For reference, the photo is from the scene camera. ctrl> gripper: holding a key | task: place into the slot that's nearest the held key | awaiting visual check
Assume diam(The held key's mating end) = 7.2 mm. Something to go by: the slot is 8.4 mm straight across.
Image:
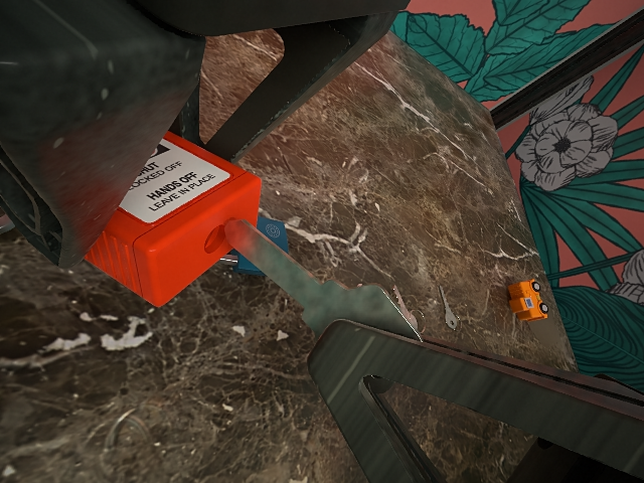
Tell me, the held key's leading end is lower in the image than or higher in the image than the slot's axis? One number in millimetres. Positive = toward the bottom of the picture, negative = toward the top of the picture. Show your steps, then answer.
Leading end at [228, 224], slot at [215, 239]
Gap along the axis ≈ 1.3 mm
Pushed straight in, it lands at [224, 221]
Its miss has a component of 19.2 px toward the top of the picture
Scale that way ≈ 3.91 px/mm
Offset = 19.2 / 3.91 = 4.9 mm
=> -4.9
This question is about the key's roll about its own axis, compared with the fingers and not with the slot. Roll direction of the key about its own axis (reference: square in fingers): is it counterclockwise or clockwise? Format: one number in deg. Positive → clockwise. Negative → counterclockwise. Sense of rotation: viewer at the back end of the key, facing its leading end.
-11
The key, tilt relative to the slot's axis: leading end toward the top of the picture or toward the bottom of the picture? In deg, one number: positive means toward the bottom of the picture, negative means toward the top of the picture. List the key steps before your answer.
Leading end at [228, 224]
30 mm back along its center line: [318, 298]
If it were straight, that would be at [328, 280]
The difference has a component of 20.6 px toward the bottom of the picture
At about 4.22 px/mm, that's 20.6 / 4.22 = 4.9 mm
Its back end leans asin(4.9 / 30) = 9° that way, so its leading end points toward the top of the picture
=> -9
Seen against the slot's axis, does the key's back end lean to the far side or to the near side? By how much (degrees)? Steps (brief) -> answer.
If it were straight, the key would be seen about 63° from end-on
It's seen about 66° from end-on
Its back end leans 66 - 63 = 3° to the far side, so its leading end points to the near side
=> 3 degrees to the far side
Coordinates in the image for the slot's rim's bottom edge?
[206, 253]
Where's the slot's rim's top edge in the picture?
[224, 225]
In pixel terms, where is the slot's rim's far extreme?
[222, 242]
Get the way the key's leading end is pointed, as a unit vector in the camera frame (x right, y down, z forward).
[-0.77, -0.61, 0.19]
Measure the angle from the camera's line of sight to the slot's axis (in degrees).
62
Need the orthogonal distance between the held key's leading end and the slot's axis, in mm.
5.0
